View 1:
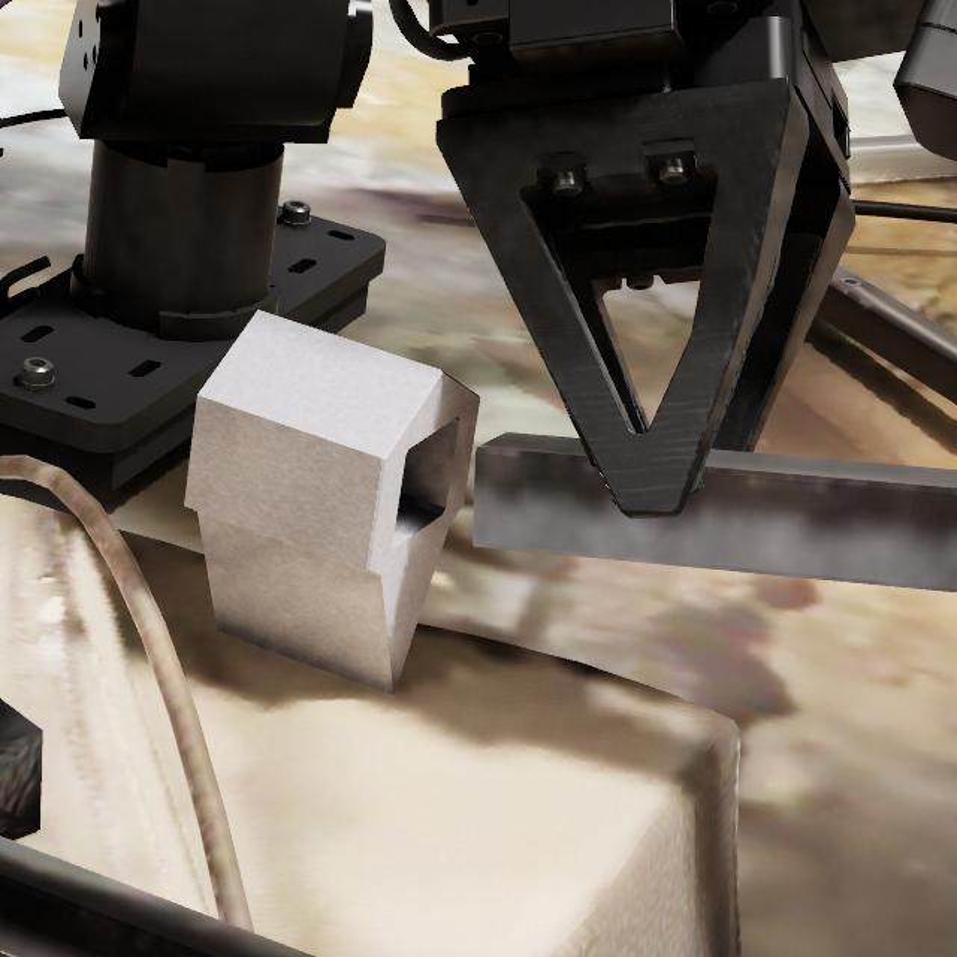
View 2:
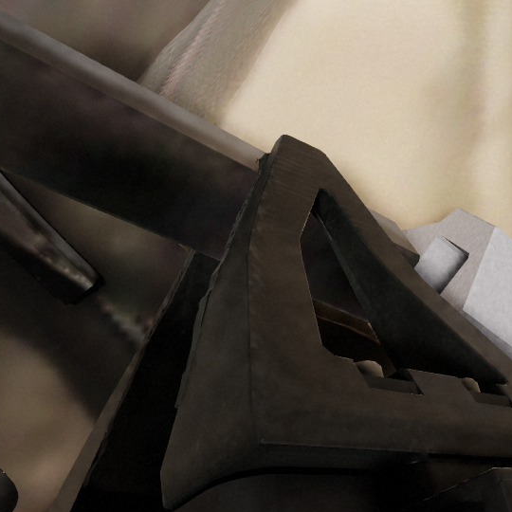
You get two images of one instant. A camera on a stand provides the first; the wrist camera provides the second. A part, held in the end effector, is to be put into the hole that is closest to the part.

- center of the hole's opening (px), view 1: [426, 482]
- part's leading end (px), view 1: [490, 488]
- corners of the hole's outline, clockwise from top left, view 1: [406, 450], [460, 415], [445, 512], [391, 550]
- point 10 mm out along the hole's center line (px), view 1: [471, 497]
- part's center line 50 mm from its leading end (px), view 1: [739, 510]
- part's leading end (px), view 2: [382, 271]
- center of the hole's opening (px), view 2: [426, 278]
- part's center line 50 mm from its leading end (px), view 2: [204, 186]
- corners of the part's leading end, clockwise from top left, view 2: [393, 220], [421, 257], [371, 325], [348, 282]
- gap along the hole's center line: 11.5 mm
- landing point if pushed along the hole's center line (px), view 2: [415, 295]
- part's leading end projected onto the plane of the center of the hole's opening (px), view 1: [438, 470]

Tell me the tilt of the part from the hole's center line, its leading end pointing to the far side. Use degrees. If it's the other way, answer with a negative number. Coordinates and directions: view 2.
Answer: +10

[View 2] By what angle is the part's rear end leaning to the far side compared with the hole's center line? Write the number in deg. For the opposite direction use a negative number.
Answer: -10

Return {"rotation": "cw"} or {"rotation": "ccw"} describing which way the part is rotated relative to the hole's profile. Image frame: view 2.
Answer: {"rotation": "cw"}

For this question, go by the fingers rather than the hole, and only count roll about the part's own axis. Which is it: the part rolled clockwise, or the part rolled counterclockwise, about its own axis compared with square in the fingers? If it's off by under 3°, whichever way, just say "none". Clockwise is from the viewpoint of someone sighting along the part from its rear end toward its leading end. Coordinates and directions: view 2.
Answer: counterclockwise

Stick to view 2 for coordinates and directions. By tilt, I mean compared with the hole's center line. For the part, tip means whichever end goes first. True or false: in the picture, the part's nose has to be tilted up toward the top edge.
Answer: False

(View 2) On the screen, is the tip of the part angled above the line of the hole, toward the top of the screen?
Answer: Yes

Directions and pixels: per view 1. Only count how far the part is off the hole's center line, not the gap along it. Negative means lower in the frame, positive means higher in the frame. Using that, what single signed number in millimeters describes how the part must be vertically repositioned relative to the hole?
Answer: -3.0 mm

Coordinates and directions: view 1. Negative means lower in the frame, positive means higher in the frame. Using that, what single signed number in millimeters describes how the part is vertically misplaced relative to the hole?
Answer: +3.0 mm

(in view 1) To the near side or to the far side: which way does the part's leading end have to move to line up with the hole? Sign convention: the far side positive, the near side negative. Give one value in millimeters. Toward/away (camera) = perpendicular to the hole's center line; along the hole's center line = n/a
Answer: -4.3
